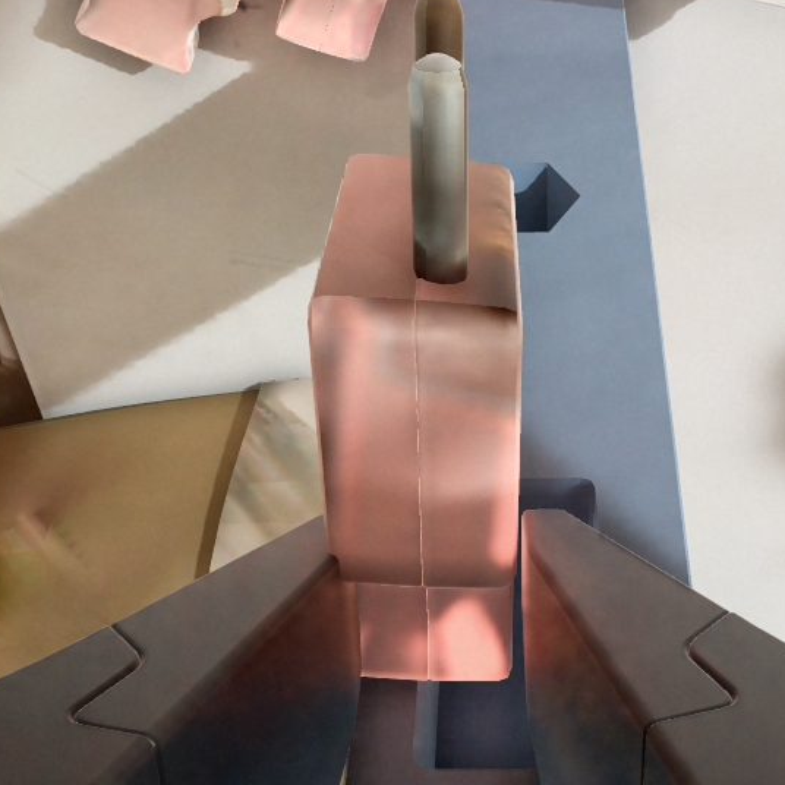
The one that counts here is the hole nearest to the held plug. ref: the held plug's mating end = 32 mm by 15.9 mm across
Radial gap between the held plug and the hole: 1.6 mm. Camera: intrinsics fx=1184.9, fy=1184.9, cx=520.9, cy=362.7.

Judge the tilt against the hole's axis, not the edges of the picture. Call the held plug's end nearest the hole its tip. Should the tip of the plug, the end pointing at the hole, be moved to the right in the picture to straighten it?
Yes
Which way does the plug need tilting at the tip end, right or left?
Right
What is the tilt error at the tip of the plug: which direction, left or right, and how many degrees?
Left, 4°
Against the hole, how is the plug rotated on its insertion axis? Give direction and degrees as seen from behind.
Anticlockwise 2°
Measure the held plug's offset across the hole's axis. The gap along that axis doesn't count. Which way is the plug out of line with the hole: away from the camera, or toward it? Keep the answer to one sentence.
It is out of line toward the camera.
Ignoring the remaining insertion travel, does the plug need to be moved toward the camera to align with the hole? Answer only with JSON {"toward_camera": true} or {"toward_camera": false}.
{"toward_camera": false}
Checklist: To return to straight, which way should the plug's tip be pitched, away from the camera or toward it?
The tip should be pitched 15° away from the camera.
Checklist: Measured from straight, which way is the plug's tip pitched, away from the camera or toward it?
The tip is pitched 15° toward the camera.
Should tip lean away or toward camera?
away
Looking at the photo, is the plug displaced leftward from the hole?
Yes
